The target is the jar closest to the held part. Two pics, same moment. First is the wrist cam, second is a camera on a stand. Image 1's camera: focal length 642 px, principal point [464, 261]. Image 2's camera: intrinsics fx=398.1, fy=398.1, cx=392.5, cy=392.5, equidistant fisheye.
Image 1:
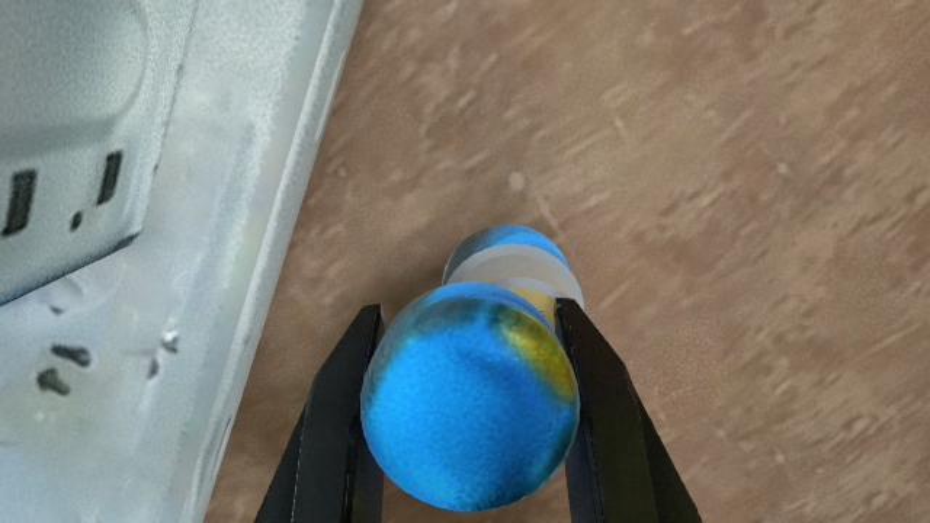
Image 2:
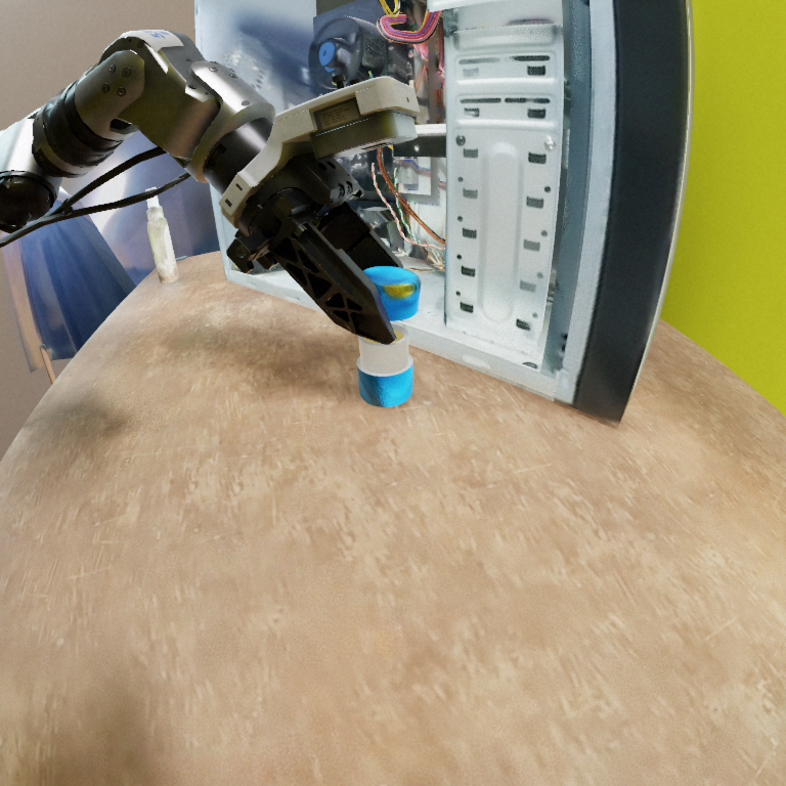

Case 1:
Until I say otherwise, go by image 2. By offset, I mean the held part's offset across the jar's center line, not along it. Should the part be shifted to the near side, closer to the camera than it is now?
Yes
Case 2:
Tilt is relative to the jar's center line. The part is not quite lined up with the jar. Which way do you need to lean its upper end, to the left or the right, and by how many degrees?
To the left, 7°
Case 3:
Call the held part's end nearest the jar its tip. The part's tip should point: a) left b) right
b
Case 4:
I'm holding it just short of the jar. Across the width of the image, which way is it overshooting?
To the right.
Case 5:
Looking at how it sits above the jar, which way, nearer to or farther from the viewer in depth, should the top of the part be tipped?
Away from the viewer
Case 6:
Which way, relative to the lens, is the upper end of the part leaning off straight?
Toward the lens
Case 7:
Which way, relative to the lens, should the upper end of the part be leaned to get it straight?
Away from the lens
